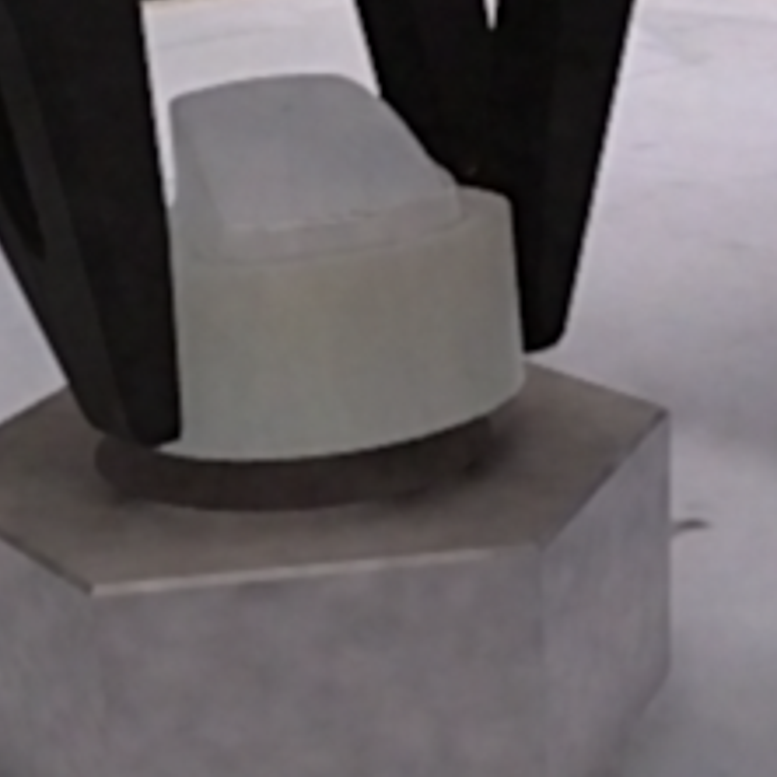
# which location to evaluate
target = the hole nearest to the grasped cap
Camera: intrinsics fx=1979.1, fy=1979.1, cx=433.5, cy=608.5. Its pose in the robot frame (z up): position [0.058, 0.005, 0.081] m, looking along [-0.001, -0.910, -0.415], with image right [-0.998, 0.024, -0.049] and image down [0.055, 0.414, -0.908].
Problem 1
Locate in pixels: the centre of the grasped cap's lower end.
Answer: [329, 399]
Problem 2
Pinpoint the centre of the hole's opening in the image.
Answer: [293, 438]
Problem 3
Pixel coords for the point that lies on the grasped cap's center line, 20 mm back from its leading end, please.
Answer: [293, 150]
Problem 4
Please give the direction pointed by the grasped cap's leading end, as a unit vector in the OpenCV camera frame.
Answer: [0.12, 0.92, 0.36]
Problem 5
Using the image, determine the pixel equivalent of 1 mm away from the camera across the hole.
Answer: 4.0
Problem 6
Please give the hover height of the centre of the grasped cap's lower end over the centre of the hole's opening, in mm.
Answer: 4.8 mm
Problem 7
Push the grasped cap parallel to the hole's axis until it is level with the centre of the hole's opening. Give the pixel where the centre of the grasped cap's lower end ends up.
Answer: [334, 456]
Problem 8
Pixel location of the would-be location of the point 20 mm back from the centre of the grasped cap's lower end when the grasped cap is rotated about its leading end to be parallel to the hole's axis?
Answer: [311, 150]
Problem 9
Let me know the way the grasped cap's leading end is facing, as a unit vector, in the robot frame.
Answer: [-0.07, 0.06, -1.00]
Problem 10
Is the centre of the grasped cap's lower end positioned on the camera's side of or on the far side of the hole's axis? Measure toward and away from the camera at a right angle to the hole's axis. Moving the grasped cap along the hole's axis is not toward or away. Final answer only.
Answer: camera's side
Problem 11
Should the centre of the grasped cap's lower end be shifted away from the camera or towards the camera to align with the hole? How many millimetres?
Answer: away, 5.1 mm
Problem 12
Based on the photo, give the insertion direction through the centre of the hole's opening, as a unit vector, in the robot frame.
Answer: [0.00, 0.00, -1.00]
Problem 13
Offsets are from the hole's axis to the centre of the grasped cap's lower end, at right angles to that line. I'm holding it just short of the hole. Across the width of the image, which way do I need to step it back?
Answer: To the left.
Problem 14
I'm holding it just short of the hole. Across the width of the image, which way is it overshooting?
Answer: To the right.
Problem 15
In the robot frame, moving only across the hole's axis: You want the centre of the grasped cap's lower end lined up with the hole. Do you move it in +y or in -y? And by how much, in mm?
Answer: -y, 4.9 mm
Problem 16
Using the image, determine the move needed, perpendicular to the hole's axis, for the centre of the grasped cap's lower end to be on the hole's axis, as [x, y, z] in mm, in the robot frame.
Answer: [3.5, -4.9, 0.0]
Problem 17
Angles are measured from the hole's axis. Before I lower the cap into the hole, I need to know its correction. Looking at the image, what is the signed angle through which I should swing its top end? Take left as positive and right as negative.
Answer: -4°
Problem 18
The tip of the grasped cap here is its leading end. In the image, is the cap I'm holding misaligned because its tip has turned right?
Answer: Yes
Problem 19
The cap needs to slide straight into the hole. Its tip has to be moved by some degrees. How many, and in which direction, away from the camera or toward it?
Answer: 3 degrees, away from the camera.
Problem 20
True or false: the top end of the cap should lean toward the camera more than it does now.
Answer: True
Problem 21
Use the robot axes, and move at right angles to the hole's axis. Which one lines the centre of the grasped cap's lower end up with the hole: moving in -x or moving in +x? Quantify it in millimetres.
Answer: +x, 3.5 mm
